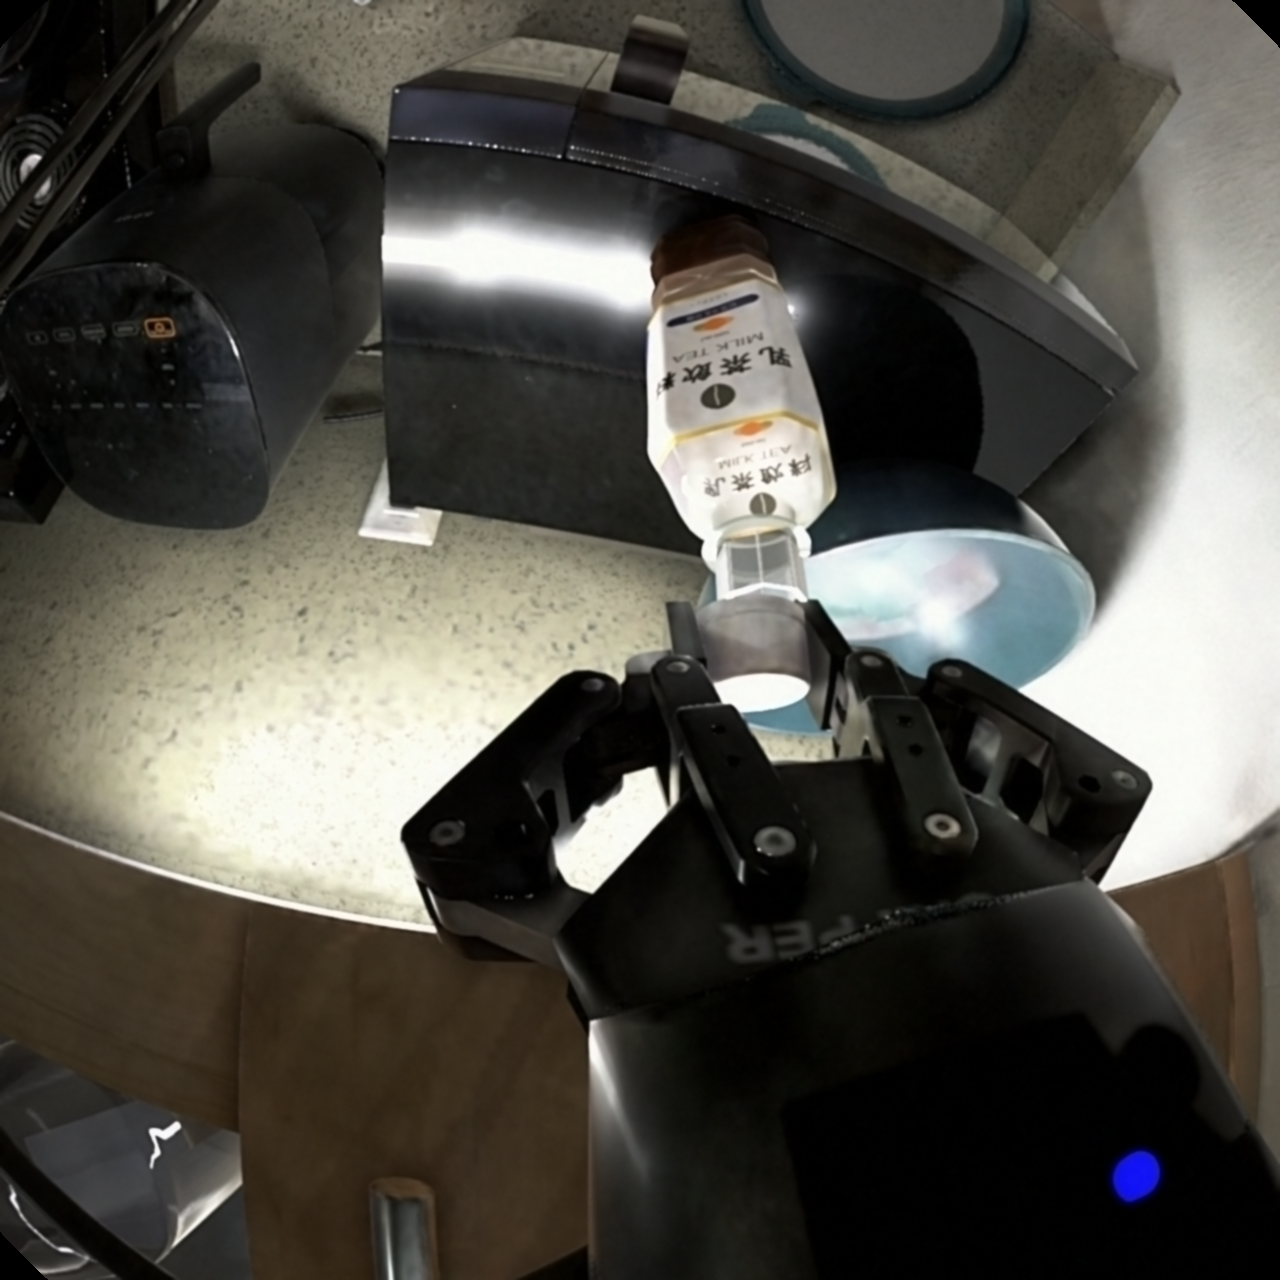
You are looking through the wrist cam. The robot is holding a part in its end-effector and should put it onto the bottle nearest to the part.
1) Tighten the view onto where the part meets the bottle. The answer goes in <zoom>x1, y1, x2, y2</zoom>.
<zoom>650, 510, 870, 730</zoom>
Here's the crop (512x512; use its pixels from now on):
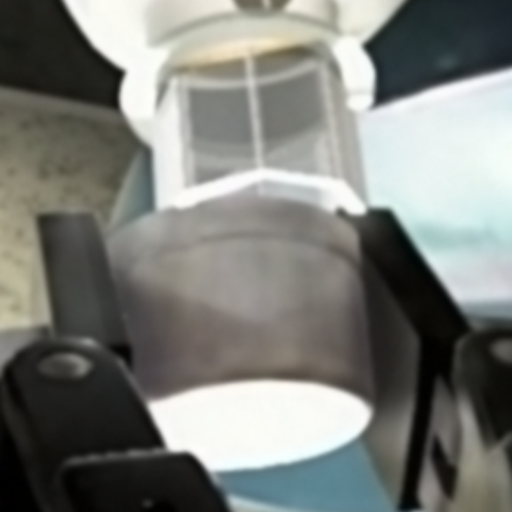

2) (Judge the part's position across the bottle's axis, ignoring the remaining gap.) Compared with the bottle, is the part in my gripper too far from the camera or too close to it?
It's too close to the camera.

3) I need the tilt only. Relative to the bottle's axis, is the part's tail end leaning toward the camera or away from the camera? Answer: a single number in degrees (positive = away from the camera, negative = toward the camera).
+7

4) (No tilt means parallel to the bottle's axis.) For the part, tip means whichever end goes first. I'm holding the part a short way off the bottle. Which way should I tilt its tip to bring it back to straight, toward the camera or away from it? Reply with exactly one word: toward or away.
away

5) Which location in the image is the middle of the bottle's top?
[265, 230]

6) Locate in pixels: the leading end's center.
[226, 253]

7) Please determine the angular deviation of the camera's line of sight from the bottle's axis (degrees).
59°

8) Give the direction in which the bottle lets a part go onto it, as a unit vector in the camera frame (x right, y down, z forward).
[0.02, -0.87, 0.48]

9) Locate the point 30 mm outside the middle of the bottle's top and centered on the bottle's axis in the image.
[285, 454]

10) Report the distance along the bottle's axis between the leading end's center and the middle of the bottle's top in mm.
6.1 mm

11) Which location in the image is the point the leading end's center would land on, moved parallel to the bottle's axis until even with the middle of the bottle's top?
[222, 210]

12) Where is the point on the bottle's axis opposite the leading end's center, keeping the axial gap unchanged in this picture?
[269, 272]

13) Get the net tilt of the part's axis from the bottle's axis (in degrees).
7°
